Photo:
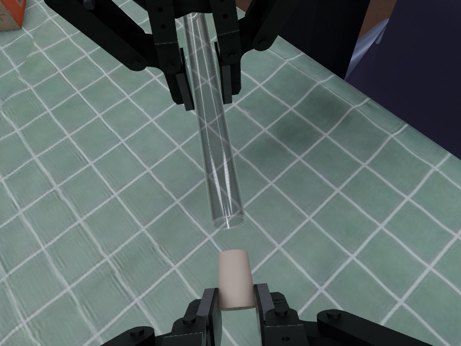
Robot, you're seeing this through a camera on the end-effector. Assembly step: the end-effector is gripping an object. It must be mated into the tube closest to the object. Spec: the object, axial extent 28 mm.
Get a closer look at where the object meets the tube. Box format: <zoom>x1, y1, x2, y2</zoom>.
<zoom>180, 186, 340, 346</zoom>
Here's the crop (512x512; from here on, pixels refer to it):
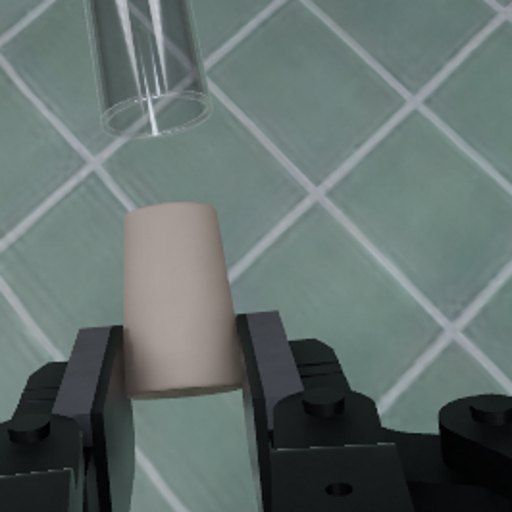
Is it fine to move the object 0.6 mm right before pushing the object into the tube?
No. Tilt the object's tail end 5° right and 3° towards the camera, pivoting on its leading end. Then make that move, and slide it straight in.
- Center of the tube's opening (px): (157, 119)
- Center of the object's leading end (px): (169, 212)
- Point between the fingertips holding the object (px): (185, 399)
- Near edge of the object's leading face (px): (167, 201)
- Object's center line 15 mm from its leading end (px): (178, 306)
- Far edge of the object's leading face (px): (171, 222)
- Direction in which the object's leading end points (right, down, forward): [-0.08, -0.90, 0.44]
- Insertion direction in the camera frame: [-0.16, -0.86, 0.48]
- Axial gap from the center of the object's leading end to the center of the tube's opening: 16.3 mm
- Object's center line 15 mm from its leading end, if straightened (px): (185, 304)
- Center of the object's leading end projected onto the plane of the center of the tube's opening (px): (154, 120)
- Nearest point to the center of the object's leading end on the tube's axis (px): (173, 211)
